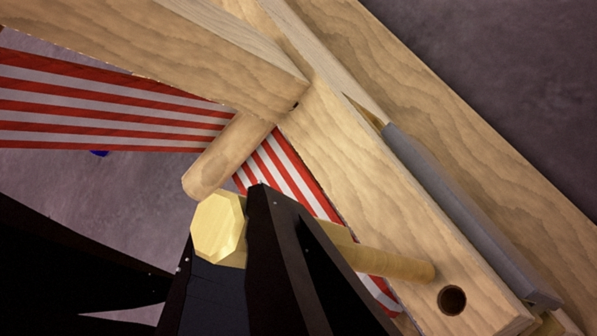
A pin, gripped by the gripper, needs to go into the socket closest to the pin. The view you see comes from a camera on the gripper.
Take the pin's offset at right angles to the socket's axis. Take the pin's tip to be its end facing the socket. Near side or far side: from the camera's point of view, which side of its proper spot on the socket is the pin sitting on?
Far side

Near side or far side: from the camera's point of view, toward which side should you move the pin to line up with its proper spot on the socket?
Near side

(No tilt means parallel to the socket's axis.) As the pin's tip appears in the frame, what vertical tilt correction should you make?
Tip tilted down

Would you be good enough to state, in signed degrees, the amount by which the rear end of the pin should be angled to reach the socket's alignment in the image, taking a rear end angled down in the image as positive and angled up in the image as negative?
-3.4°

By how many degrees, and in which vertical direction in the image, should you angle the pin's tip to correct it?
3.4° down

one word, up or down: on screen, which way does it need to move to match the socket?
down

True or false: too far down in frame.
False

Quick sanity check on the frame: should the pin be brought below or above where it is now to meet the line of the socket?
Below
